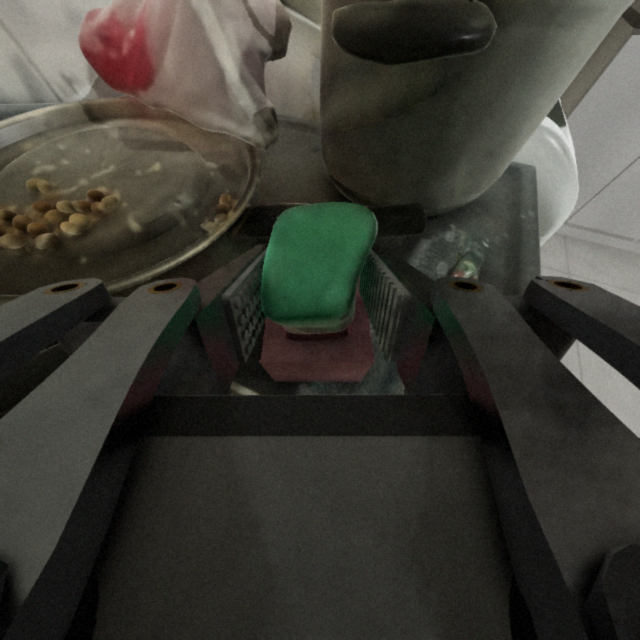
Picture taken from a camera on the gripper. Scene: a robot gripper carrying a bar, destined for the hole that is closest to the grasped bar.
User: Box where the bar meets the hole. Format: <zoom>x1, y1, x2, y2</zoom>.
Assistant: <zoom>180, 160, 410, 390</zoom>
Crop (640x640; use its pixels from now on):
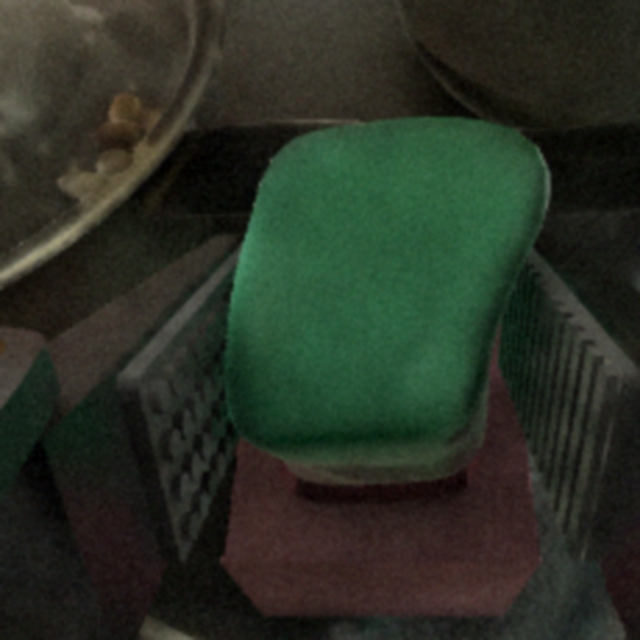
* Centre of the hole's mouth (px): (382, 398)
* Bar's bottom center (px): (383, 362)
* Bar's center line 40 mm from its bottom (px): (381, 290)
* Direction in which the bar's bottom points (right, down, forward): [0.00, 0.09, 1.00]
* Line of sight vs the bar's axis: 13°
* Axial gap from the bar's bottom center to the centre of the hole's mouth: 18.6 mm
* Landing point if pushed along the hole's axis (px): (384, 413)
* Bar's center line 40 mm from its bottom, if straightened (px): (380, 182)
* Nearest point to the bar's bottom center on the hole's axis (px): (381, 345)

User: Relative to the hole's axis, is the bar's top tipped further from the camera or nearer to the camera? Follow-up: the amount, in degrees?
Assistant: Nearer, 24°

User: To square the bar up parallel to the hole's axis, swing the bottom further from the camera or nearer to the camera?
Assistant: Nearer

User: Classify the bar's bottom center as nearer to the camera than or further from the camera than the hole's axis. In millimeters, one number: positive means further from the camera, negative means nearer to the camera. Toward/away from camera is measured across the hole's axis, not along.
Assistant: -4.2

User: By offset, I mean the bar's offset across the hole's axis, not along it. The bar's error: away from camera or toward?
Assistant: Toward the camera.
